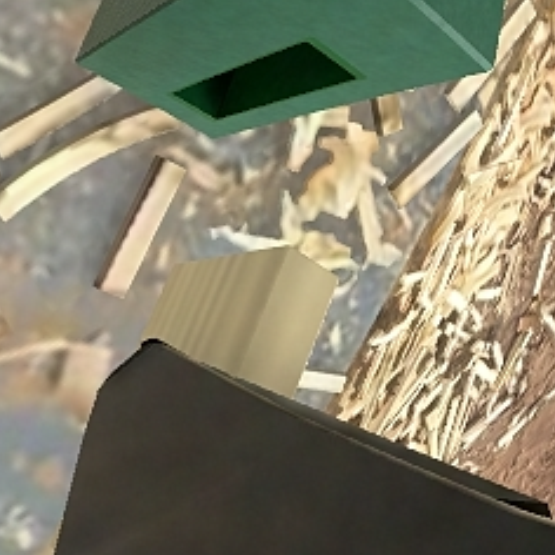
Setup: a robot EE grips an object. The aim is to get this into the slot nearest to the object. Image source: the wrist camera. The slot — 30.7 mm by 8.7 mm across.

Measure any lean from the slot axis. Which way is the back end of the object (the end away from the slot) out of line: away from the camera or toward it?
Toward it

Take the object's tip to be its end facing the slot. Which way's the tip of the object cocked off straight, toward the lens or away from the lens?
Away

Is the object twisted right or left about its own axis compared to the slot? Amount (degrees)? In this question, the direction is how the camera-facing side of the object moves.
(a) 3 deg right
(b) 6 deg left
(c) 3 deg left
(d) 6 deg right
b

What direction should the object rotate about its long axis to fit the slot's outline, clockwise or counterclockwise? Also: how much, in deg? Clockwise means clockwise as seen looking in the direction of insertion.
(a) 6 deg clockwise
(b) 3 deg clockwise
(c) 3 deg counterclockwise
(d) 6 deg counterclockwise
a

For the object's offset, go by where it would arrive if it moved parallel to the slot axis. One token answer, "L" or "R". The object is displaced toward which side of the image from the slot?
R

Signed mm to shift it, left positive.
6.5 mm

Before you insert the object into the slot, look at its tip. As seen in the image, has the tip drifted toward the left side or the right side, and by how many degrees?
The right side, 5 degrees

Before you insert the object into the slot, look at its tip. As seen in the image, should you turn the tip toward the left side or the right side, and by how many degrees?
The left side, 5 degrees

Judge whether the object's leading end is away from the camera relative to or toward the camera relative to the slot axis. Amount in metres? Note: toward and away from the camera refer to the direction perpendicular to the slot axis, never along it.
Away, 0.0033 m

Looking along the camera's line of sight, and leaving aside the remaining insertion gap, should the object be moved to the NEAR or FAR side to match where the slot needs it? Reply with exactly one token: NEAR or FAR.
NEAR

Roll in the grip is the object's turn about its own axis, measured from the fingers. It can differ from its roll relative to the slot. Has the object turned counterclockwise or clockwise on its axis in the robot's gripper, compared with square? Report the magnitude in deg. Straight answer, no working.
Counterclockwise, 7 deg

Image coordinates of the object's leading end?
(247, 269)

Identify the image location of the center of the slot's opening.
(255, 85)

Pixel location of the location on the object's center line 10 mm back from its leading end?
(217, 339)

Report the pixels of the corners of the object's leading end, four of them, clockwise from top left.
(173, 263), (288, 243), (341, 277), (217, 288)

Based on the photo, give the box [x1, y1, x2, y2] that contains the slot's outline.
[171, 40, 358, 120]

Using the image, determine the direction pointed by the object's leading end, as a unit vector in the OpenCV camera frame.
[0.39, -0.89, 0.24]

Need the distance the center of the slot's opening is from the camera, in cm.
9.7 cm

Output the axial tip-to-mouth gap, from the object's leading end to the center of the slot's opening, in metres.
0.0235 m

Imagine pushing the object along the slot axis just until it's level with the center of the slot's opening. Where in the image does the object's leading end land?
(297, 110)
